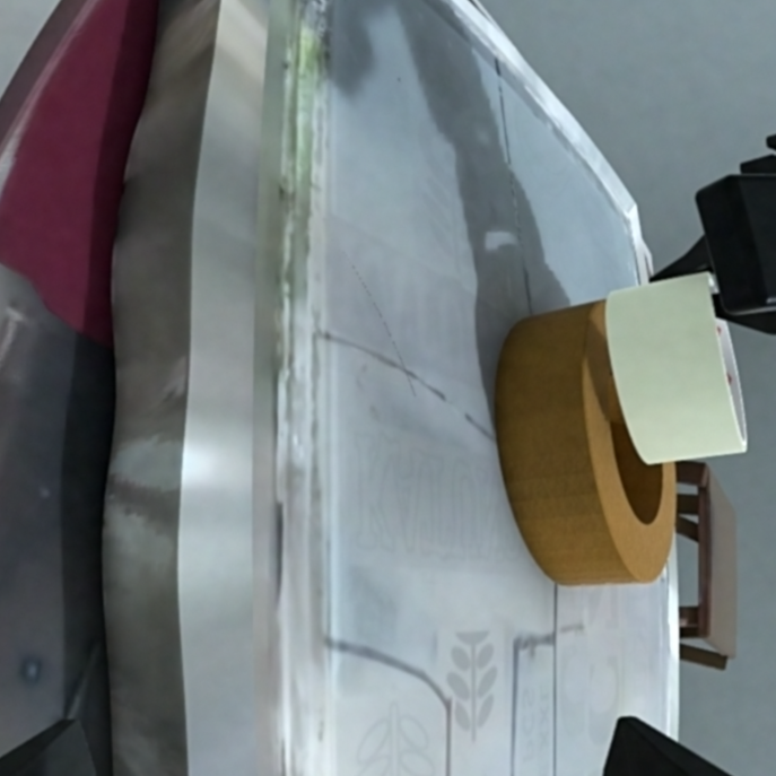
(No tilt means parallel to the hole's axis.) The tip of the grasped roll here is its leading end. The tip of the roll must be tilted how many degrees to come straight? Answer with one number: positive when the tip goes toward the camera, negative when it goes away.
-4.5°
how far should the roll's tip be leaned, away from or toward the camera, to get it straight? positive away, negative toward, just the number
+4.5°
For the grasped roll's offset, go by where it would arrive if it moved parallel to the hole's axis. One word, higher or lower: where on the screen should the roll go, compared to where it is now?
lower
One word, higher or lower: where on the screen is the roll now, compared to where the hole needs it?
higher
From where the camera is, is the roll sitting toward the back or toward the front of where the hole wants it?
front
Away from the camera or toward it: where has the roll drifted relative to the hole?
Toward it
